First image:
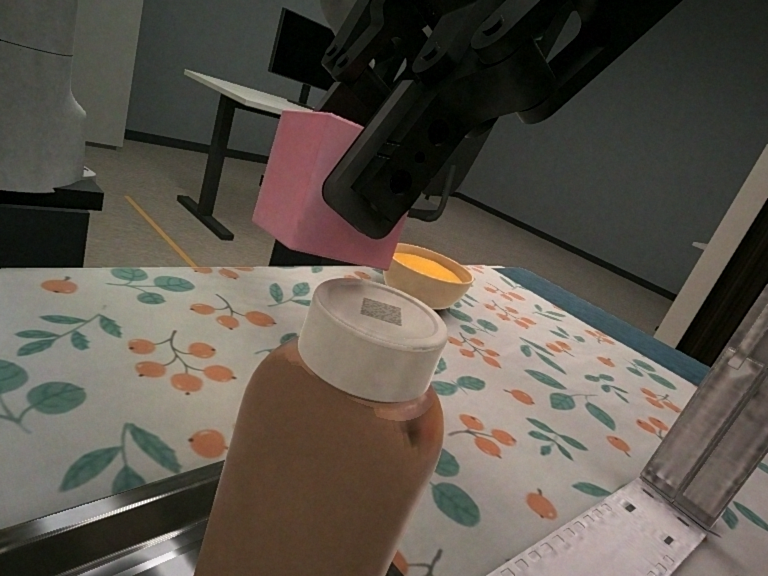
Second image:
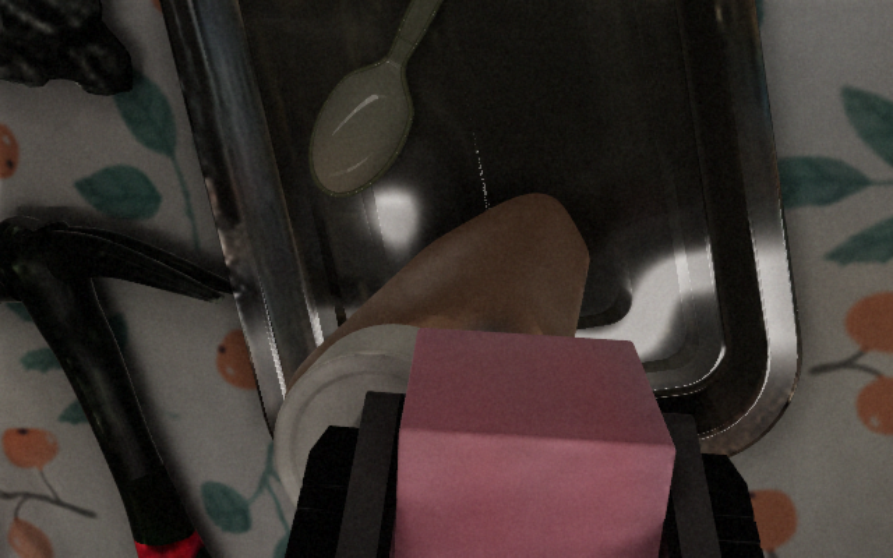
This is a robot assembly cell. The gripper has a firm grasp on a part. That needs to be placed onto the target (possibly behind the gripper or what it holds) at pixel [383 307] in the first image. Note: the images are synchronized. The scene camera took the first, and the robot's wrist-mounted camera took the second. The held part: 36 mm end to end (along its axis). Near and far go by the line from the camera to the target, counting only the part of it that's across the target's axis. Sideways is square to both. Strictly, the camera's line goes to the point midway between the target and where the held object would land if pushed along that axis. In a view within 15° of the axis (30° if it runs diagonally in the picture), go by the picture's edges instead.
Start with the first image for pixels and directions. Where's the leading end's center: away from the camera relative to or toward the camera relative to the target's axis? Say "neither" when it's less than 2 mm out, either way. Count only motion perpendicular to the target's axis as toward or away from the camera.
Away

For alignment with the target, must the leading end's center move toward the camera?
Yes

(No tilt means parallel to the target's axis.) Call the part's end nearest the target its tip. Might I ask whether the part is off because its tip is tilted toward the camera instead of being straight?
Yes

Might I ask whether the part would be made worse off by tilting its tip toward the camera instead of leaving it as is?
Yes

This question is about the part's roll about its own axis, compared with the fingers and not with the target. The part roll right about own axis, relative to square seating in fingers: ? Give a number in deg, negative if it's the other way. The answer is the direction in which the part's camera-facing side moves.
1
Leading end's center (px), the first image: (317, 245)
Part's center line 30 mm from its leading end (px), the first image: (346, 150)
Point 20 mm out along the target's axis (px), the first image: (406, 244)
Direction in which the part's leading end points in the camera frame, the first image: [-0.31, 0.93, 0.17]
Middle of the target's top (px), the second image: (376, 458)
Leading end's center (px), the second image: (518, 423)
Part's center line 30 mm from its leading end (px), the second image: (526, 523)
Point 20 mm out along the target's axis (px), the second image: (345, 509)
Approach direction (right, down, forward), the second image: [0.19, -0.23, 0.96]
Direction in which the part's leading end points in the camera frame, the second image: [0.04, -0.32, 0.95]
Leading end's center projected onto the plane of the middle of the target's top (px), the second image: (522, 409)
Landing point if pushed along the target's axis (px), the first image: (311, 264)

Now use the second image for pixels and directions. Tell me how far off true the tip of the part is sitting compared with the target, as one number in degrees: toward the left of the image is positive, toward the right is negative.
10°

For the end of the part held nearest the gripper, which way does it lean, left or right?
right
